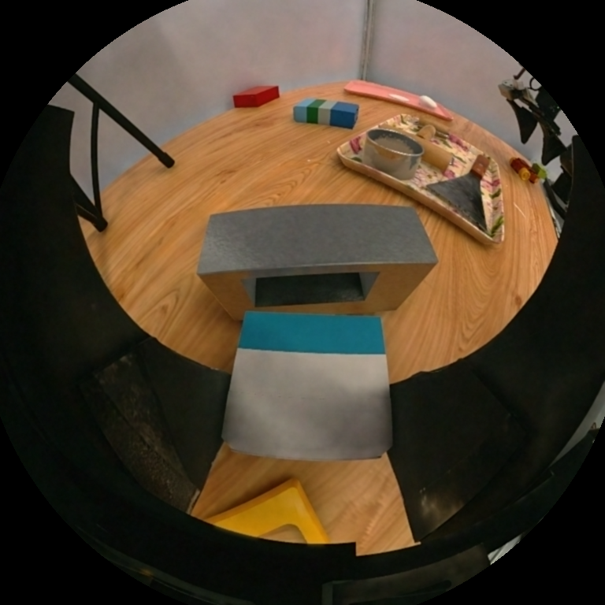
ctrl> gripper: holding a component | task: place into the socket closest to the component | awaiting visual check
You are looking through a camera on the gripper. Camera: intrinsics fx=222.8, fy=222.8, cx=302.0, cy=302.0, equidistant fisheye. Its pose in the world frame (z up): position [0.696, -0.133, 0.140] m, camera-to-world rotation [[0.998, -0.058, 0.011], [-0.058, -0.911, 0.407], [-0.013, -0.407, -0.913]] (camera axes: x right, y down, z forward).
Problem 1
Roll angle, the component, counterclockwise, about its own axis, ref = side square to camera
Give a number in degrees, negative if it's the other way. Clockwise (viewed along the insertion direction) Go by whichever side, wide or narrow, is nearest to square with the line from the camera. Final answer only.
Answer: -0.2
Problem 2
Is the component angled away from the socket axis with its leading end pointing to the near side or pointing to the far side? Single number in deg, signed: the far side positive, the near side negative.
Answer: 12.5
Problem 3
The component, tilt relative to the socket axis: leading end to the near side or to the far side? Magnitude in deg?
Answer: 12.5 degrees to the far side
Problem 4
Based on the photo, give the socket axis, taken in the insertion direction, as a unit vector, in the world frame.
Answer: [0.00, 1.00, 0.00]
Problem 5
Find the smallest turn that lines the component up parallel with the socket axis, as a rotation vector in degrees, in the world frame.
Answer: [12, 0, 7]
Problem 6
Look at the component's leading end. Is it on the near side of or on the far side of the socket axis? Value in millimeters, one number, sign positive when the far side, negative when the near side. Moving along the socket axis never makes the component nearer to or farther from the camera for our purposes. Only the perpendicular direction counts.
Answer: 7.4
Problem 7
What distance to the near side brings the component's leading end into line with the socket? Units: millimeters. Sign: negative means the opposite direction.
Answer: 7.4
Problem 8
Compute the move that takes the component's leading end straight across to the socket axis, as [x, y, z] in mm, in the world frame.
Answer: [0.3, 0.0, 7.5]
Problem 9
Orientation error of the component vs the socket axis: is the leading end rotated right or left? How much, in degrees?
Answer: 5.8 degrees right
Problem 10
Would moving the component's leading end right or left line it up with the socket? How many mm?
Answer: 0.7 mm right
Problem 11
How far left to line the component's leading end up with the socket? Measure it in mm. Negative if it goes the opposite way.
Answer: -0.7
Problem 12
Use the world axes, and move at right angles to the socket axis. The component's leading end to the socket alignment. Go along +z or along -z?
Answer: +z
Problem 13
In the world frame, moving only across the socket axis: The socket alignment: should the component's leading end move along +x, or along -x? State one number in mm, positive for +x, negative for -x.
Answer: 0.3
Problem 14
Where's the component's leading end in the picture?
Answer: (312, 331)
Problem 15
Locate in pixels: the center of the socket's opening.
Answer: (310, 291)
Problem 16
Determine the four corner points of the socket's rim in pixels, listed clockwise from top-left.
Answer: (239, 279), (380, 271), (364, 301), (254, 307)
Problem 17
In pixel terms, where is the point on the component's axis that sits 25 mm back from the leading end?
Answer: (310, 377)
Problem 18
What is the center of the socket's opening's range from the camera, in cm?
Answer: 11.5 cm
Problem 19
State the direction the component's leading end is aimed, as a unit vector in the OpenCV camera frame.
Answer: [0.06, -0.81, 0.59]
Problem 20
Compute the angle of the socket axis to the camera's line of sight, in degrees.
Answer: 63.2
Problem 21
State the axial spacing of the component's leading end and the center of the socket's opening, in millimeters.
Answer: 19.2
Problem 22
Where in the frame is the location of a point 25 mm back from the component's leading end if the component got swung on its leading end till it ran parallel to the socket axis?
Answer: (316, 379)
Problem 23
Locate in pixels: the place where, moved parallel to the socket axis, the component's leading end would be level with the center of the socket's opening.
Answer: (309, 297)
